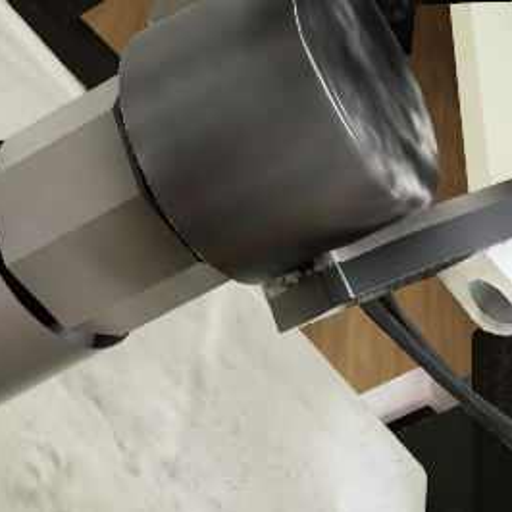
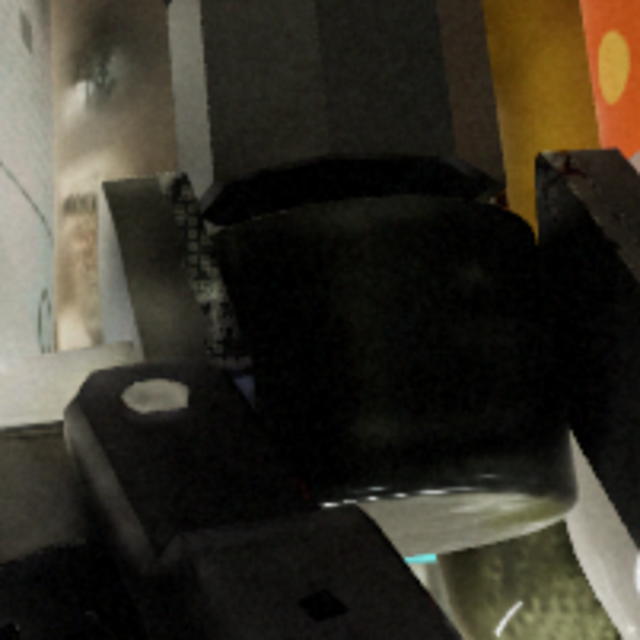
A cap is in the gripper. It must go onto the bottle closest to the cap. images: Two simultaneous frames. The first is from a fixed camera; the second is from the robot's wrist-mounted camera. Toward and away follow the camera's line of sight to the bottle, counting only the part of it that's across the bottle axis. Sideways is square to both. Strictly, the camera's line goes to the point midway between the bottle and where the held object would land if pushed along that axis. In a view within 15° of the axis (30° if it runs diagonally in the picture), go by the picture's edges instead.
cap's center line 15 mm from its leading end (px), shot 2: [371, 422]

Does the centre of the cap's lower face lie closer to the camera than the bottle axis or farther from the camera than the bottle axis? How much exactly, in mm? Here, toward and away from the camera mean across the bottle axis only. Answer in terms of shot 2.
3.7 mm farther

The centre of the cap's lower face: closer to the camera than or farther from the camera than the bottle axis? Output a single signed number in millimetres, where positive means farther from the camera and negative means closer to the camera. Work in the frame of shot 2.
3.7
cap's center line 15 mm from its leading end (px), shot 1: [309, 110]
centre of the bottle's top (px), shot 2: [341, 202]
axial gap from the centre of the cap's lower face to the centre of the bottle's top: 4.0 mm
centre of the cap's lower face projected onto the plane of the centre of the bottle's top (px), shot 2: [342, 214]
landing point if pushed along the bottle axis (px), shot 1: [178, 174]

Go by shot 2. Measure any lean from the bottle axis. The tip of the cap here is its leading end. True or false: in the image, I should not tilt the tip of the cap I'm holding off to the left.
True

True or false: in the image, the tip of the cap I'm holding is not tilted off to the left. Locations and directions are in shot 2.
False
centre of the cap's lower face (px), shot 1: [204, 159]
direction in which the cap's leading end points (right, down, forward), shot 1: [-0.89, 0.36, 0.27]
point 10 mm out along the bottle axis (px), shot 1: [256, 135]
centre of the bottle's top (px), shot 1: [191, 170]
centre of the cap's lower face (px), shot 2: [346, 257]
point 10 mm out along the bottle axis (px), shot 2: [353, 312]

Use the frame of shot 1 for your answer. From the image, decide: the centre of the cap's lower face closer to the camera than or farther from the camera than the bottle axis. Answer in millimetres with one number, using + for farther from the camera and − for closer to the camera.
-3.6

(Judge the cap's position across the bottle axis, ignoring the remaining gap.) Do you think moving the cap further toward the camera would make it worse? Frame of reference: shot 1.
Yes

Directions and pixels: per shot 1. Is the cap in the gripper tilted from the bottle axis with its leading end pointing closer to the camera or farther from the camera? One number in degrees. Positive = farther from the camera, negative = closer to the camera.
-1
